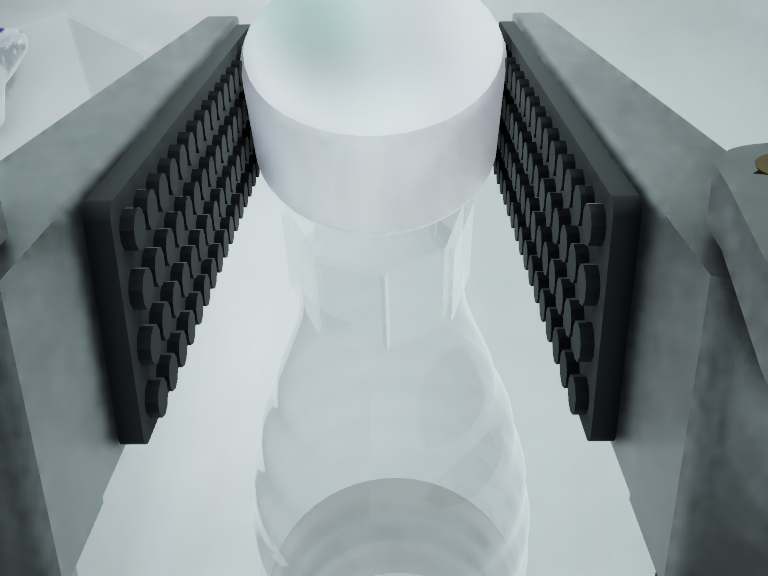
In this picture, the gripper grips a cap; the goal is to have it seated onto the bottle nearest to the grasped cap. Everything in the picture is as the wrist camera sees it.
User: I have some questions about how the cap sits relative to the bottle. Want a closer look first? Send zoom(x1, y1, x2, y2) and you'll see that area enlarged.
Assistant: zoom(160, 0, 600, 440)
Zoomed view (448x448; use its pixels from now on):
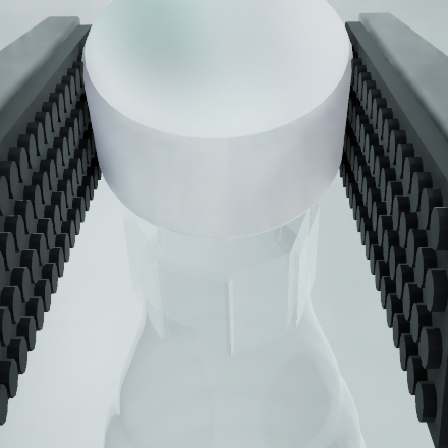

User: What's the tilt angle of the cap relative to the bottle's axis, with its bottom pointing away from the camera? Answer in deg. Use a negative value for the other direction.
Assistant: 7.0

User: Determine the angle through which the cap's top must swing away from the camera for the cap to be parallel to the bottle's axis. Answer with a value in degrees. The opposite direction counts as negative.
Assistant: 7.0

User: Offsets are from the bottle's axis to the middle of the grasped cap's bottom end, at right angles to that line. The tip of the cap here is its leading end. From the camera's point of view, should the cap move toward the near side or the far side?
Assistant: Toward the near side.

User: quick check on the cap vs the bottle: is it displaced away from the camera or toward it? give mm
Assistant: away from the camera, 2.7 mm

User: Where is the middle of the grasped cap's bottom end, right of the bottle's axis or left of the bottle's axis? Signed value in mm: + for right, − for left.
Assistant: 0.2

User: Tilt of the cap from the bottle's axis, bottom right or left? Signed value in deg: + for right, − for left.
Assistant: 0.0

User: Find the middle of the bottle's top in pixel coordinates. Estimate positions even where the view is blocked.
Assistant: [220, 212]

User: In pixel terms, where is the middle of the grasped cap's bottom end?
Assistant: [220, 152]

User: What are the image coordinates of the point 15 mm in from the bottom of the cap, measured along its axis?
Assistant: [217, 66]

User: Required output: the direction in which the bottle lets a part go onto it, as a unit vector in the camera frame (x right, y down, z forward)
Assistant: [0.02, 0.68, 0.73]

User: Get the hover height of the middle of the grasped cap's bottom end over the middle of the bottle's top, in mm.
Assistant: 8.6 mm

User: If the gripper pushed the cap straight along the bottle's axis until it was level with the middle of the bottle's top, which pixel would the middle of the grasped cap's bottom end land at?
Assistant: [221, 199]

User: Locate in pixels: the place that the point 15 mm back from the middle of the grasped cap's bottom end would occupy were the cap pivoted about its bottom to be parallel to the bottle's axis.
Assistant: [217, 57]
